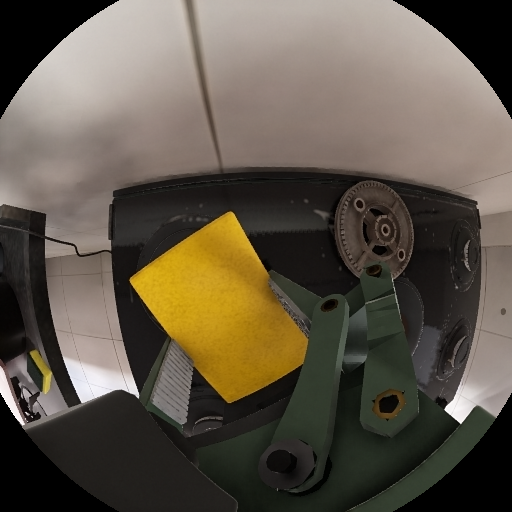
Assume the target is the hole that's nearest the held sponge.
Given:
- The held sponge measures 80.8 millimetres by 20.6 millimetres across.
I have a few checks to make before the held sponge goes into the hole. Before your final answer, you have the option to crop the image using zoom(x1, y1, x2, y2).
zoom(100, 212, 400, 512)
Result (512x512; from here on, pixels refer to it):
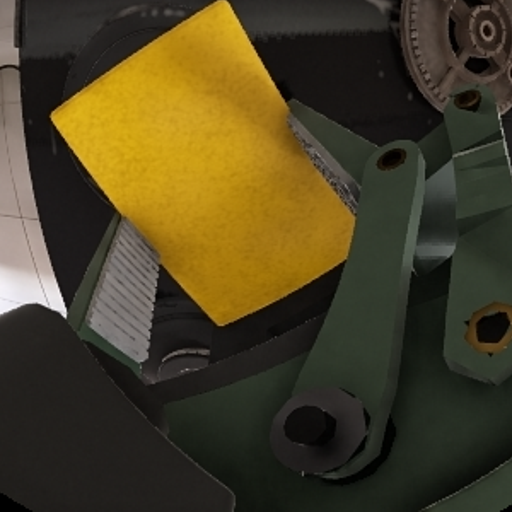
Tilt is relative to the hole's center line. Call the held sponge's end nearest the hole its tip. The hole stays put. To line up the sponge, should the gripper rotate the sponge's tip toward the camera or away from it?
Rotate the tip 5.1° toward the camera.
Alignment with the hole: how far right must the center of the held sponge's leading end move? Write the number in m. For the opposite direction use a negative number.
0.010
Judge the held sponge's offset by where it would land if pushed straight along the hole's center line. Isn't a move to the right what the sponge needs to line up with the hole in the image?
Yes
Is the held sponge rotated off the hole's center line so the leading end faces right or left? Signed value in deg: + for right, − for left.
-0.2
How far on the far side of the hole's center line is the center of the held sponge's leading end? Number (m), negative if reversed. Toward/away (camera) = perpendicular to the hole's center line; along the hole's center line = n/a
0.007
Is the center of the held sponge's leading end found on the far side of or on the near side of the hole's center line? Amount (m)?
0.007 m to the far side
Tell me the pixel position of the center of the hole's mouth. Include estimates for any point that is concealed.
(339, 303)
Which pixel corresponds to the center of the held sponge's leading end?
(291, 278)
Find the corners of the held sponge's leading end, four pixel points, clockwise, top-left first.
(219, 303), (357, 223), (374, 242), (219, 329)
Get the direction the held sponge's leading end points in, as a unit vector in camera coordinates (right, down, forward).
[0.52, 0.85, 0.12]
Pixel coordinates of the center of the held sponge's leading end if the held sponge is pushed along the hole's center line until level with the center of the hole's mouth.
(318, 309)
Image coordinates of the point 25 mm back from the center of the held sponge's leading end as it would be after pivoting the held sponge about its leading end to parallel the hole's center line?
(261, 241)
